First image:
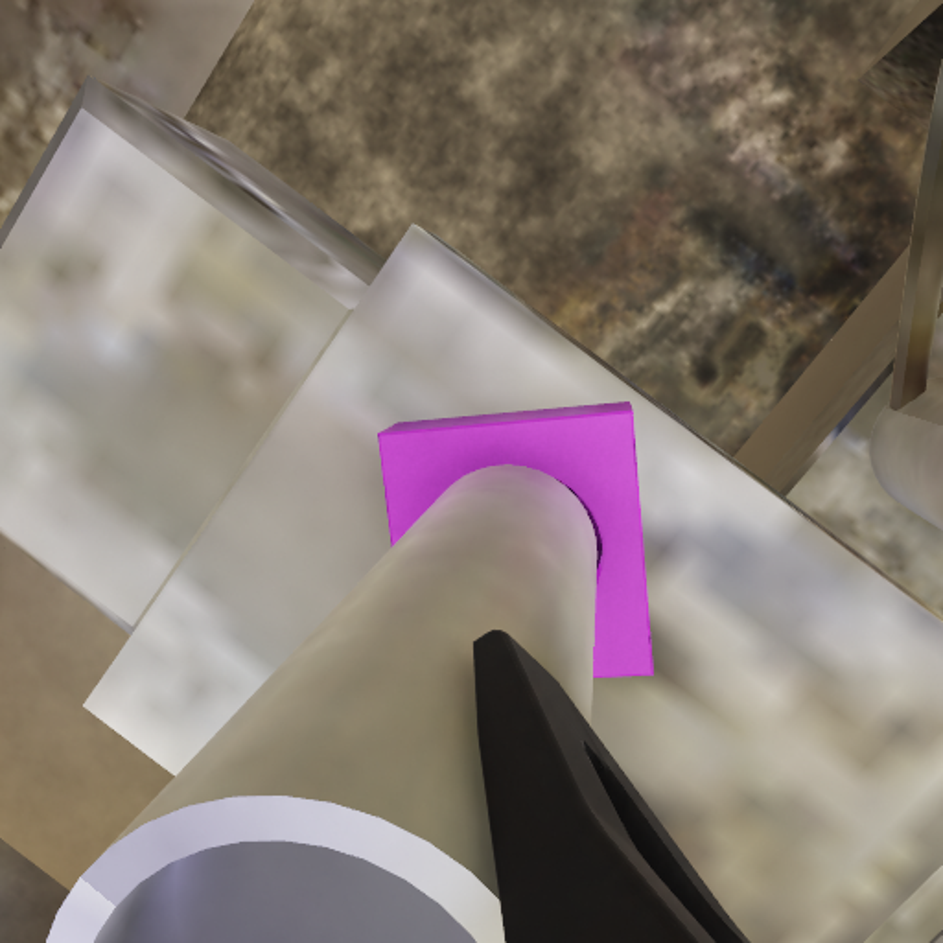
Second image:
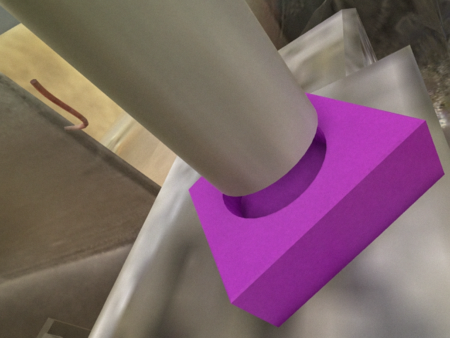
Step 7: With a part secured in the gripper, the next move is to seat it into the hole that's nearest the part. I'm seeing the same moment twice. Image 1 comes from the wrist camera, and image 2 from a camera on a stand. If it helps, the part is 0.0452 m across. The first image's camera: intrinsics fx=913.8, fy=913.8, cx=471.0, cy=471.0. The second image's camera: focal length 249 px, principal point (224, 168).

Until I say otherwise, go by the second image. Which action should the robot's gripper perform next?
Move the part 3 mm to the left and 1 mm nearer to the camera. Then push it straight in.
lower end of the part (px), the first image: (508, 551)
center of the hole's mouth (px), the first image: (515, 553)
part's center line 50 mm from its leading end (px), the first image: (483, 611)
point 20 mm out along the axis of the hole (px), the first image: (508, 574)
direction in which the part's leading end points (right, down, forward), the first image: [0.14, -0.16, 0.98]
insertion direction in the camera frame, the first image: [0.14, -0.17, 0.98]
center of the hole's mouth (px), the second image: (267, 165)
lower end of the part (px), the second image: (259, 144)
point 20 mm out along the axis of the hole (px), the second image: (235, 131)
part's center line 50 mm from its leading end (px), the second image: (154, 27)
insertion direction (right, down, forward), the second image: [0.64, 0.58, 0.50]
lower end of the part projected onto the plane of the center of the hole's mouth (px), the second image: (272, 159)
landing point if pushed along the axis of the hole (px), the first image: (511, 543)
